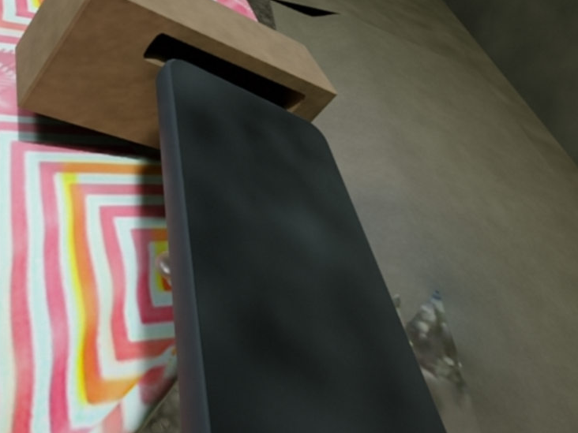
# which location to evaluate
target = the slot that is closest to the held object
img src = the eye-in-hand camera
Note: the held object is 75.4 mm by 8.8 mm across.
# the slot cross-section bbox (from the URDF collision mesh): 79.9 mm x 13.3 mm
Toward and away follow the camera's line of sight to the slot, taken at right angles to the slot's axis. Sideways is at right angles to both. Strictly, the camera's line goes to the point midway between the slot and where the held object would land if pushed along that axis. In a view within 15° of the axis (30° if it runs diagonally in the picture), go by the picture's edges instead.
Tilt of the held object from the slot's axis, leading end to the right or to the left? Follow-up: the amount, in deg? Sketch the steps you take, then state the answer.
Leading end at (242, 97)
50 mm back along its center line: (269, 198)
If it were straight, that would be at (293, 200)
The difference has a component of 20.7 px to the left
At about 3.19 px/mm, that's 20.7 / 3.19 = 6.5 mm
Its back end leans asin(6.5 / 50) = 7° that way, so its leading end points to the right
So: 7° right

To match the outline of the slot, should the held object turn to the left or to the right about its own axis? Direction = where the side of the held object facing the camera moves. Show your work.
Across its leading end, its midline runs from (236, 105) to (249, 90)
Matched to the slot, that would run from (236, 104) to (249, 90)
So it's rolled about 2° to the left
So: Right

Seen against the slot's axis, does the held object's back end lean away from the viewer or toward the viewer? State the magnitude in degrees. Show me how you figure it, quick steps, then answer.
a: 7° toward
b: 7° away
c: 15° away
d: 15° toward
Leading end at (242, 97)
50 mm back along its center line: (269, 198)
If it were straight, that would be at (293, 200)
The difference has a component of 10.3 px toward the viewer
At about 1.8 px/mm, that's 10.3 / 1.8 = 5.7 mm
Its back end leans asin(5.7 / 50) = 7° that way, so its leading end points away from the viewer
So: a

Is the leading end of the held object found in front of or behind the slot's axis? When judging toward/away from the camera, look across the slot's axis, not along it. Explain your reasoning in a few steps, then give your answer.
Leading end at (242, 97), slot at (230, 78)
Gap along the axis ≈ 15.4 mm
Pushed straight in, it lands at (230, 72)
Its miss has a component of 5.1 px toward the viewer
Scale that way ≈ 1.79 px/mm
Offset = 5.1 / 1.79 = 2.8 mm
So: In front

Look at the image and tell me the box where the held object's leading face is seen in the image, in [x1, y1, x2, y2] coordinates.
[162, 54, 314, 135]

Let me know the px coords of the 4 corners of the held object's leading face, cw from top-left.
(174, 54), (314, 122), (301, 135), (162, 70)
